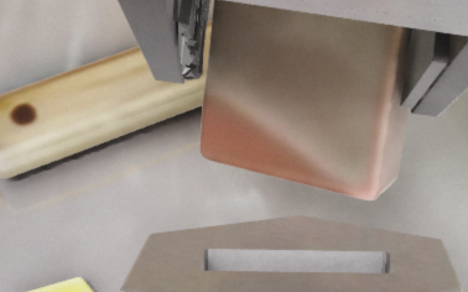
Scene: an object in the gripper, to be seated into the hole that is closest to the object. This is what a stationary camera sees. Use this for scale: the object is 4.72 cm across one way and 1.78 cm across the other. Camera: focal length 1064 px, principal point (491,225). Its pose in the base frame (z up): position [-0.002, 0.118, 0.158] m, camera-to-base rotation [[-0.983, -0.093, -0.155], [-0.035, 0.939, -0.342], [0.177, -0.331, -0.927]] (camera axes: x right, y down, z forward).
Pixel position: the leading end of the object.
(297,171)

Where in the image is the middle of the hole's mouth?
(298,260)

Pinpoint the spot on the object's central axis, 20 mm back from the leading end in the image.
(306,95)

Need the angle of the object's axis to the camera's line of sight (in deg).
69

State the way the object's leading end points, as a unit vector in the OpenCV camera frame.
[-0.18, 0.91, 0.38]

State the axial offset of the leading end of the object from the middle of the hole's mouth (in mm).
23

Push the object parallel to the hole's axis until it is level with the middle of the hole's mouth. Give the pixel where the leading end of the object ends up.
(296,261)

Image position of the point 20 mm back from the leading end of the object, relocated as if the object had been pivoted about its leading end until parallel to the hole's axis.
(299,91)

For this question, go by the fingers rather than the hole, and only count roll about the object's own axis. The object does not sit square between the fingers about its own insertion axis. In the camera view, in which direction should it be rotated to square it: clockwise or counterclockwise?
Counterclockwise

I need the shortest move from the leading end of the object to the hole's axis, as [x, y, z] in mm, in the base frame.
[-0.5, -0.3, -0.4]

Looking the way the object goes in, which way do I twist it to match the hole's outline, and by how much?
Counterclockwise, 22°

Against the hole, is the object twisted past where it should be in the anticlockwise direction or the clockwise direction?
clockwise

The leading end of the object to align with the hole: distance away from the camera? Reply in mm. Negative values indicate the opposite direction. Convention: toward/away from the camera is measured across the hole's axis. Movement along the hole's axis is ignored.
0

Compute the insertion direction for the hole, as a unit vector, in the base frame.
[-0.07, 0.82, -0.57]

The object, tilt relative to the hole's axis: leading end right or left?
left

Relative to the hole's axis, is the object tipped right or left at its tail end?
right

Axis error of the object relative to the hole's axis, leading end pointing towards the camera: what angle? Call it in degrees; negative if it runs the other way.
-9

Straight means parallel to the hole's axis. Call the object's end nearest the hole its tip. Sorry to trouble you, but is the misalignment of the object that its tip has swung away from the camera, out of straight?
Yes

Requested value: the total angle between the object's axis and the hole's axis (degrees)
10
